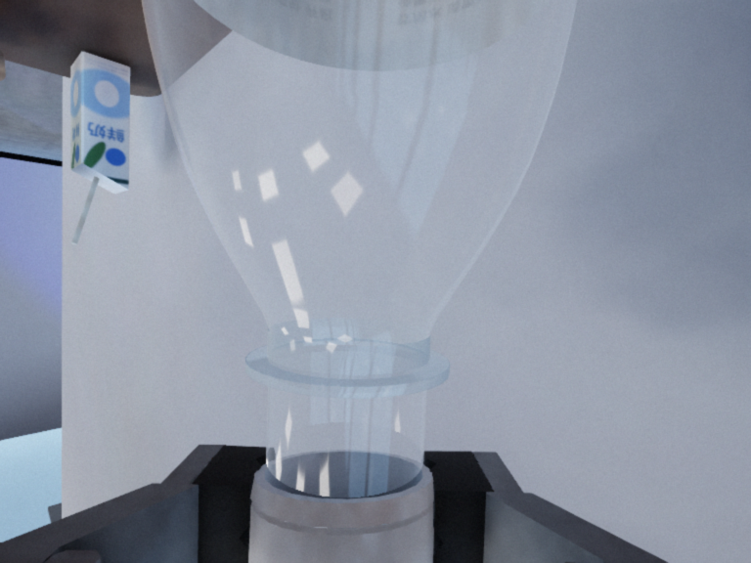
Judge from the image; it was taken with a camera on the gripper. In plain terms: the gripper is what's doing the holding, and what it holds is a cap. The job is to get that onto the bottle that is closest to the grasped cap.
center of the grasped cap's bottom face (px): (344, 470)
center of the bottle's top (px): (349, 367)
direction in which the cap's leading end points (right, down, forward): [0.02, -0.98, 0.17]
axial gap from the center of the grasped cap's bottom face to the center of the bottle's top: 19.1 mm
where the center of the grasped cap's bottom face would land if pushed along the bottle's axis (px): (348, 363)
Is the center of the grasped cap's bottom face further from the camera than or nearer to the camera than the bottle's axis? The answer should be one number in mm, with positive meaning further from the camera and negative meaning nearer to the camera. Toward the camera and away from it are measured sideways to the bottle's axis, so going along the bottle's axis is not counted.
2.7
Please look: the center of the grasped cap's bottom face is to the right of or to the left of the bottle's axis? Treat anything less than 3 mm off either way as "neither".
neither
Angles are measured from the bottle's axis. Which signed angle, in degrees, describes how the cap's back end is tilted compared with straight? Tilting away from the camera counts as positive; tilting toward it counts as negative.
-13°
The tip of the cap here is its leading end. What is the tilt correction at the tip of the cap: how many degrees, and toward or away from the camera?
13° toward the camera
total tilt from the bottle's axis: 13°
